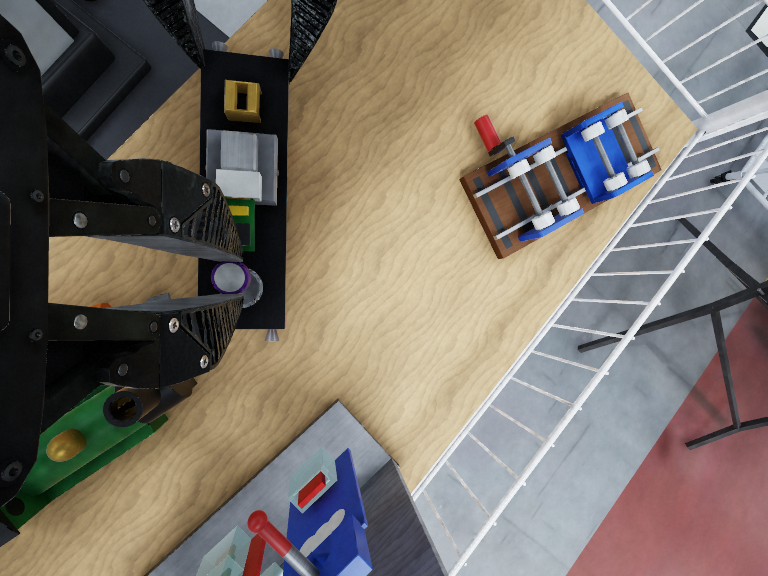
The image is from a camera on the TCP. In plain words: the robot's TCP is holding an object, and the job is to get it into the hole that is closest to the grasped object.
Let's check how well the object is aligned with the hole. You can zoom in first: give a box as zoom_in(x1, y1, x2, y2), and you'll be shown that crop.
zoom_in(180, 240, 280, 340)
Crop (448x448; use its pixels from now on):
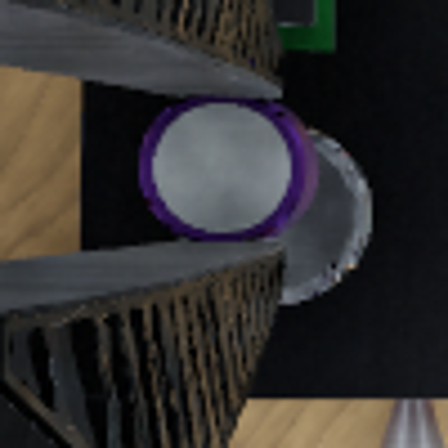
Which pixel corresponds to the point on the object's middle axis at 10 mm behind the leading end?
(222, 167)
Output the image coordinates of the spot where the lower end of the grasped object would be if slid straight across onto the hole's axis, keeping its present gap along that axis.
(253, 214)
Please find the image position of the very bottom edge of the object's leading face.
(240, 245)
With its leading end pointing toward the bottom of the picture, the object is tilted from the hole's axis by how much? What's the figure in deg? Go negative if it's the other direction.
0
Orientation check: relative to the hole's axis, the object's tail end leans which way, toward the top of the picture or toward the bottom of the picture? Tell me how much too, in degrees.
0°
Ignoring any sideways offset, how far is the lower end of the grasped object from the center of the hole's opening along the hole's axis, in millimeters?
Unclear when looking along the axis: about 0 to 18 mm. A side view would help.
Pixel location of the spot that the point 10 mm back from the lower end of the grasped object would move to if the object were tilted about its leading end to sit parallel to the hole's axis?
(222, 168)
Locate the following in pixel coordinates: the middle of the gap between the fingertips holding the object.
(241, 168)
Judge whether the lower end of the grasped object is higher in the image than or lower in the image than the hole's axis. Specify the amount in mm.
5.4 mm higher
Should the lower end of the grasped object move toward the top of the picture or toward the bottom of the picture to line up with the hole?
down
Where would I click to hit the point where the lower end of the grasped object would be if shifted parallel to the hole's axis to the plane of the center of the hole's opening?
(258, 170)
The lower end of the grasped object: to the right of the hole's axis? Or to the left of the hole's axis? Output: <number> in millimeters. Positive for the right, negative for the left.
-1.5
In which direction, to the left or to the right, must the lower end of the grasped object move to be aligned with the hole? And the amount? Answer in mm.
1.5 mm right
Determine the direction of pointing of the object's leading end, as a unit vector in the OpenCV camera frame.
[-0.18, -0.01, 0.98]
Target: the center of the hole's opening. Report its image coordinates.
(270, 213)
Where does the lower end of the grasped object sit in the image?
(239, 169)
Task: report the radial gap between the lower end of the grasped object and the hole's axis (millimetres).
5.6
